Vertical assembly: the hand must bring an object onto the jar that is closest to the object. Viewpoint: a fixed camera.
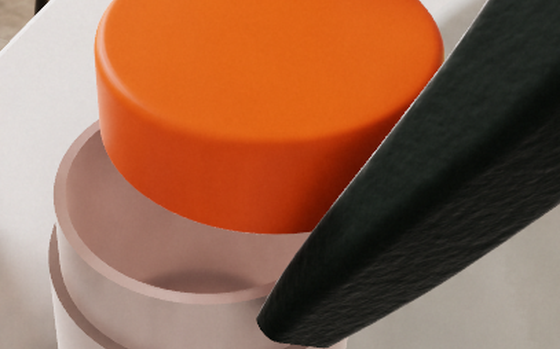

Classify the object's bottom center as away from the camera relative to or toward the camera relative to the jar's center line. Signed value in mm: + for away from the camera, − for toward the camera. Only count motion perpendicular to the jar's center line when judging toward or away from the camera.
7
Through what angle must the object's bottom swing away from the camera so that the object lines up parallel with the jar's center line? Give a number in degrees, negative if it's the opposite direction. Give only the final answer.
1
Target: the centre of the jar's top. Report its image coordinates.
(202, 185)
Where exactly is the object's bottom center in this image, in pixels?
(263, 115)
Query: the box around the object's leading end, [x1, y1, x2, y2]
[99, 21, 432, 236]
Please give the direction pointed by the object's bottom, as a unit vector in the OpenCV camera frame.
[0.04, 0.81, 0.58]
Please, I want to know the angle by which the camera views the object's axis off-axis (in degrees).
50
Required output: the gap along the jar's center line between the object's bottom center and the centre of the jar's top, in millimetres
10
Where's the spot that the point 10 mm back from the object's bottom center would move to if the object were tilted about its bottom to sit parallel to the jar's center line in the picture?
(266, 68)
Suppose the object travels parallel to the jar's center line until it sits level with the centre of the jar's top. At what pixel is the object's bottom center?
(260, 159)
